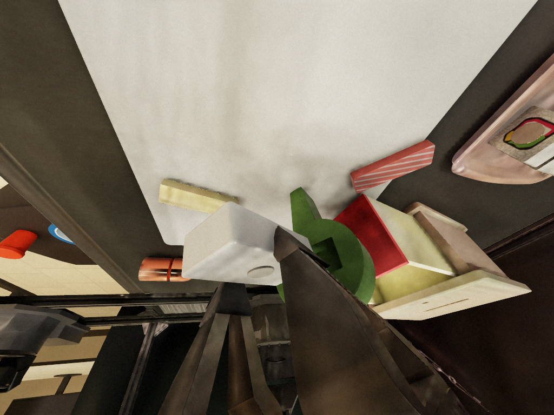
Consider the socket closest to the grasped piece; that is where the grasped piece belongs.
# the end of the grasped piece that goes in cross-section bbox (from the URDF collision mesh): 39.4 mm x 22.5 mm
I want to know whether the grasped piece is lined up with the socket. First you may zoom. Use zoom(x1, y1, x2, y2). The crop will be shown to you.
zoom(180, 140, 390, 350)
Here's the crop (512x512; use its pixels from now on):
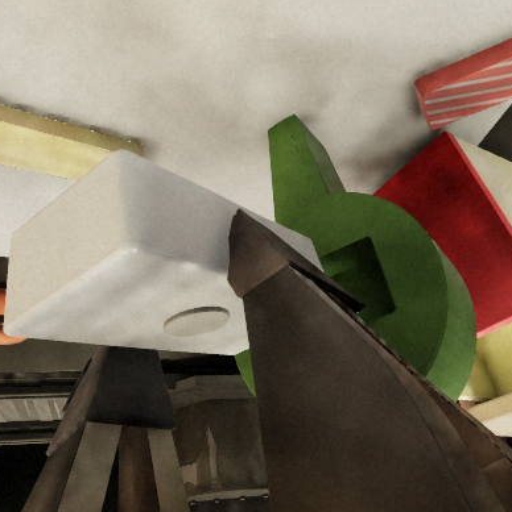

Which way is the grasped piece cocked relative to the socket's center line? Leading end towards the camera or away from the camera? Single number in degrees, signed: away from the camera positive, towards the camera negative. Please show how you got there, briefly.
If it were straight, the grasped piece would be seen about 39° from end-on
It's seen about 33° from end-on
Its tail end leans 39 - 33 = 6° towards the camera, so its leading end points away from the camera
=> +6

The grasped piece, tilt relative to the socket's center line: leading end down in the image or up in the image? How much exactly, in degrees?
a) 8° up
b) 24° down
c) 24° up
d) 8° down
a

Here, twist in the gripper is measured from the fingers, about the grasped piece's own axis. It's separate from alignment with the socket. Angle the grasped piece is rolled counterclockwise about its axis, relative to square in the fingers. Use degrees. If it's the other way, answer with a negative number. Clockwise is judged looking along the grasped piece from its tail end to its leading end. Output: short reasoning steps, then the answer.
Across its leading end, its midline runs from [263, 265] to [284, 333]
Square in the fingers, that would run from [259, 268] to [289, 330]
So it's rolled about 10° clockwise
=> -10

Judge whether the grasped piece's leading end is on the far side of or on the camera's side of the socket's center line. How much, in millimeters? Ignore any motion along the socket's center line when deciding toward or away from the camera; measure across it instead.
Far side, 5.0 mm

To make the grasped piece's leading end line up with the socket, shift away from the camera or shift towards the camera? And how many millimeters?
Towards, 5.0 mm

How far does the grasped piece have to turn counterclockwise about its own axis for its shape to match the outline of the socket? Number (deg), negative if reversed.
-3

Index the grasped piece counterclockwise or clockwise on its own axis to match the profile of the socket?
Clockwise
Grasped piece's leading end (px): [273, 297]
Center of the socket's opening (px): [321, 295]
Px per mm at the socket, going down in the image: 3.1
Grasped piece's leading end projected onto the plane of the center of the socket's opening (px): [297, 311]
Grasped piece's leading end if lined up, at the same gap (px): [298, 279]
